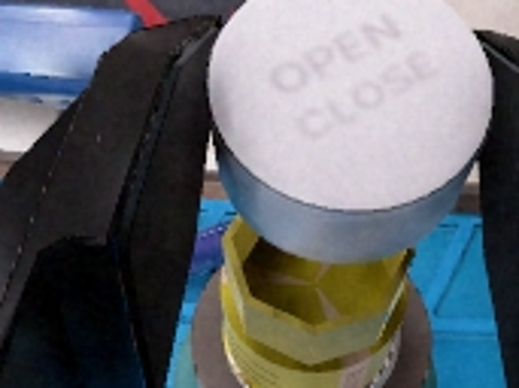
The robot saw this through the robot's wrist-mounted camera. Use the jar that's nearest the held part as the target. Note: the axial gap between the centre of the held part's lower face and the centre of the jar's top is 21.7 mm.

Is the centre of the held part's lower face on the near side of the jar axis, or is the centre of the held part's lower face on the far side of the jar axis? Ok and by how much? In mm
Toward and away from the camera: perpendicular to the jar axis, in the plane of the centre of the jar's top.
4.2 mm to the far side

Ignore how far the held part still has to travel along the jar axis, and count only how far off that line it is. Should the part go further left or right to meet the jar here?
left

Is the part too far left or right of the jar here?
right

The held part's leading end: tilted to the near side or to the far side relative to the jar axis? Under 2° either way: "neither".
Far side
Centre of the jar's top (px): [319, 244]
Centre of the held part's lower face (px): [342, 143]
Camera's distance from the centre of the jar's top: 11.9 cm
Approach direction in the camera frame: [-0.01, 0.65, 0.76]
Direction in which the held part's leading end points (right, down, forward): [0.00, 0.53, 0.85]
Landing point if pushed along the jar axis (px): [332, 223]
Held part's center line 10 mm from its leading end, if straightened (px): [348, 97]
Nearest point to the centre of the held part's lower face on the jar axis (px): [327, 167]
